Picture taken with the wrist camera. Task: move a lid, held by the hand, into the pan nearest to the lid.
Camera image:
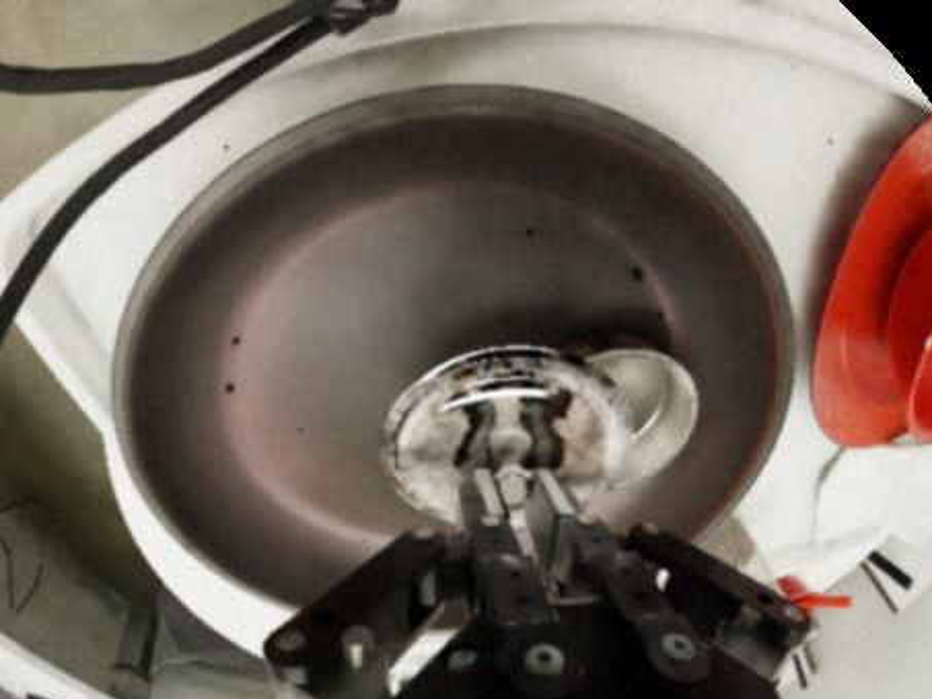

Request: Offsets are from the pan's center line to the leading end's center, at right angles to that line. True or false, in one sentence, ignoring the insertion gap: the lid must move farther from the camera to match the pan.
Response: True, it must move farther from the camera.

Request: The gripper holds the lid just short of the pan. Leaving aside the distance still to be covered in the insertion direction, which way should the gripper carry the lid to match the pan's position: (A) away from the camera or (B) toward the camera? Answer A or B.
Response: A

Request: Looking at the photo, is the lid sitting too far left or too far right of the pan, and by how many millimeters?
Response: Too far right, 16.5 mm

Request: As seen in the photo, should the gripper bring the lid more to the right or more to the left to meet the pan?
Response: It should bring it more to the left.

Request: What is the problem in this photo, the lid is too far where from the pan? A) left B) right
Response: B

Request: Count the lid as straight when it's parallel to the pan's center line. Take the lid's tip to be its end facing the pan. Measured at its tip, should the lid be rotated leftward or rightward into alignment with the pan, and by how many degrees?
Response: Leftward, 4°
